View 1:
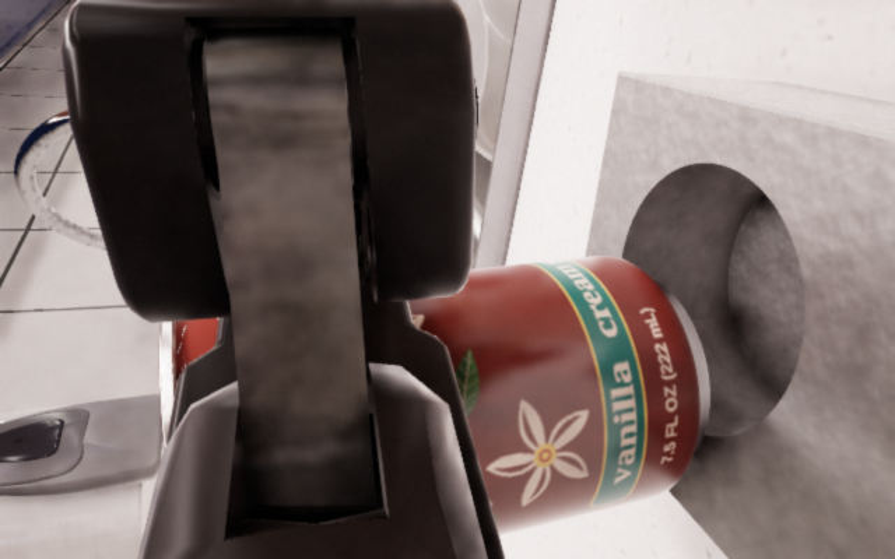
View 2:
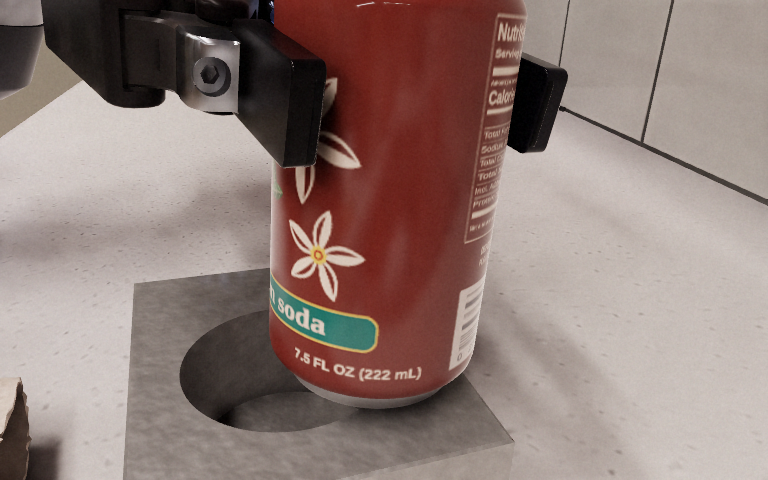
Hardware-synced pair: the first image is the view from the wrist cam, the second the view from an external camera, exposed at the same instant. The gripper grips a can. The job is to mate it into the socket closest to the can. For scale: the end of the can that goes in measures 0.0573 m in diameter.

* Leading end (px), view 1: (645, 369)
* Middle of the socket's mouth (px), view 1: (694, 299)
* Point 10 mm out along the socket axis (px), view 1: (655, 301)
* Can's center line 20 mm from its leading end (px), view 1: (572, 381)
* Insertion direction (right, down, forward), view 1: [0.95, -0.04, 0.31]
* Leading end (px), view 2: (369, 359)
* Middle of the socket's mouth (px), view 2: (286, 360)
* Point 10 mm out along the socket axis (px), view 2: (285, 331)
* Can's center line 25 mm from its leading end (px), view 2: (376, 281)
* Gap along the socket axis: 1.7 mm
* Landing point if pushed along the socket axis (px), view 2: (369, 364)
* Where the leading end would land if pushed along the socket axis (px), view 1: (651, 368)
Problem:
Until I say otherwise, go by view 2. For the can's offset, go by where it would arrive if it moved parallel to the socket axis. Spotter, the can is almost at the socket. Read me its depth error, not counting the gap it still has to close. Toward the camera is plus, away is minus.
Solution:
+2.4 mm
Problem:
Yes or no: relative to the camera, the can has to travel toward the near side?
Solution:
No
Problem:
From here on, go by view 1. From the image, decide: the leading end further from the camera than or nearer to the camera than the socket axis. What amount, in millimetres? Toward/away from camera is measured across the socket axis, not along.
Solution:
18.7 mm further
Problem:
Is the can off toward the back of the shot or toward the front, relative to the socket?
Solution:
Toward the back
